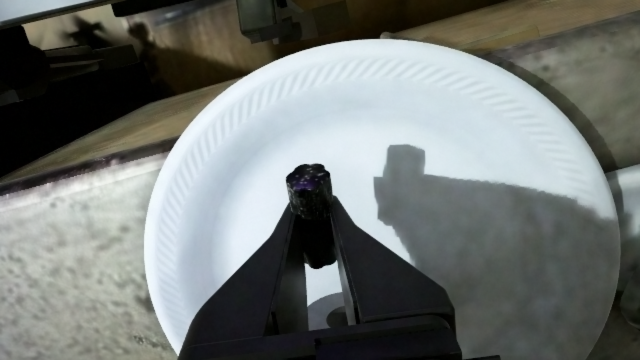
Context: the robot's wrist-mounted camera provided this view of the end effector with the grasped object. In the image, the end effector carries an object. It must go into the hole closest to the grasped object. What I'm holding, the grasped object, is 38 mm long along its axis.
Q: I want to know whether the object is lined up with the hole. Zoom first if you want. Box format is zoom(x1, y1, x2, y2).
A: zoom(150, 30, 480, 360)
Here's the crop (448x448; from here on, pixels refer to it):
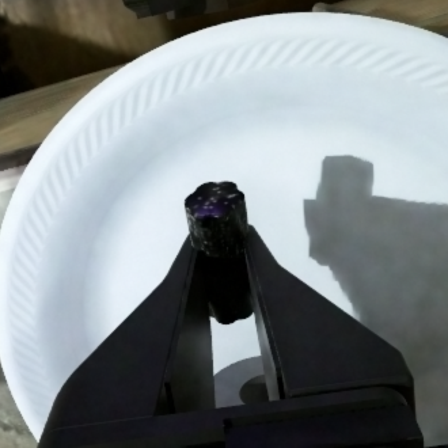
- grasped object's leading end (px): (231, 304)
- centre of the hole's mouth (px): (266, 390)
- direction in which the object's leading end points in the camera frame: [0.12, 0.79, 0.60]
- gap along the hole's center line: 31.3 mm
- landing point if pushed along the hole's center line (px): (245, 398)
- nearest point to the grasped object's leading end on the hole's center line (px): (253, 297)
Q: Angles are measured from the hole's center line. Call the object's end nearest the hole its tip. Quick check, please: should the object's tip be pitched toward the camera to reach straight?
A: Yes
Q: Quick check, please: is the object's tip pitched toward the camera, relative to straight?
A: No
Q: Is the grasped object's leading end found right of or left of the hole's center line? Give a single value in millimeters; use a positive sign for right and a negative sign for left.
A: -6.4
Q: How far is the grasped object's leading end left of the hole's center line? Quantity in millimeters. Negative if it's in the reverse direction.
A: 6.4
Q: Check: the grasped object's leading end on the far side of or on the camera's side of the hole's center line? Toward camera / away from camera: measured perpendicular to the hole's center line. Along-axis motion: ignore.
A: camera's side
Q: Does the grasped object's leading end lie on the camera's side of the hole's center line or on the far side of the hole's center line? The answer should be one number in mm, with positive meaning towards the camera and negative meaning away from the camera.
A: 2.5
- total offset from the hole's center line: 6.9 mm
